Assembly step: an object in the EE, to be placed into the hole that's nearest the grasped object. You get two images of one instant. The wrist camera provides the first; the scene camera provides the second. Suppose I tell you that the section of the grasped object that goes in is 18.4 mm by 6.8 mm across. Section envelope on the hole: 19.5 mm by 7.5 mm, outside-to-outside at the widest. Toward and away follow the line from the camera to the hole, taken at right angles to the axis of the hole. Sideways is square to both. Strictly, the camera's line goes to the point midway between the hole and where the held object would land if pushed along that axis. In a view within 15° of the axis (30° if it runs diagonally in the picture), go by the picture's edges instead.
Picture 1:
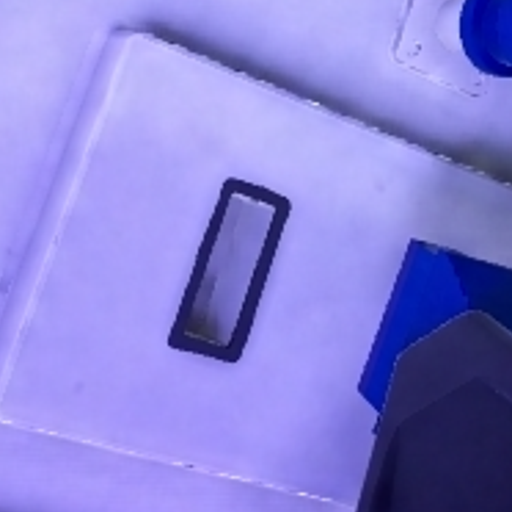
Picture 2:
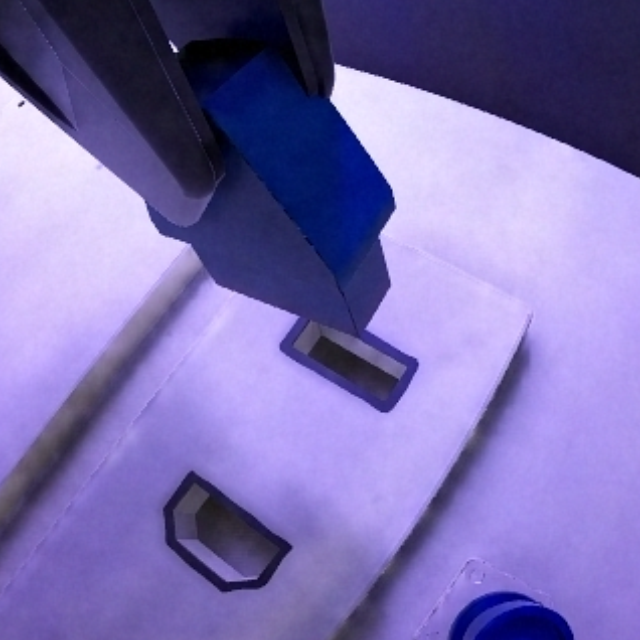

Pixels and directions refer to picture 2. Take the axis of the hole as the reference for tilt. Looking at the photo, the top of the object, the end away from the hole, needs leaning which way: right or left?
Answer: right
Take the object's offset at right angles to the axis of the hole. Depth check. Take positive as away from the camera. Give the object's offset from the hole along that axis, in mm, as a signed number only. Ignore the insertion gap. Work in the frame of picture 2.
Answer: -4
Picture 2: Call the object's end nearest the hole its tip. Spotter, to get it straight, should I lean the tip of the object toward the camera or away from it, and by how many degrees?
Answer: Away from the camera, 12°
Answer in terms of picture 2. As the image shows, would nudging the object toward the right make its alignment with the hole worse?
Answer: No
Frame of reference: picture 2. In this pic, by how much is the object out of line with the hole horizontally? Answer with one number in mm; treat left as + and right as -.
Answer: +4 mm
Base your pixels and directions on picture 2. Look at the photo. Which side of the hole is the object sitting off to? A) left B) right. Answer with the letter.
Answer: A
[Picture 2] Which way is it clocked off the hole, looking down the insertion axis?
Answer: Counterclockwise
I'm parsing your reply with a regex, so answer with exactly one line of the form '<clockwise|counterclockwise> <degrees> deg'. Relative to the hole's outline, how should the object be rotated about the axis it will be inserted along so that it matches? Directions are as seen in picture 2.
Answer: clockwise 5 deg
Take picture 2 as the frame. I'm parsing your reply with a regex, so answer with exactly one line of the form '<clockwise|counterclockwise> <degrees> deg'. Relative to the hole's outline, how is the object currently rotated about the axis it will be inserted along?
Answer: counterclockwise 5 deg
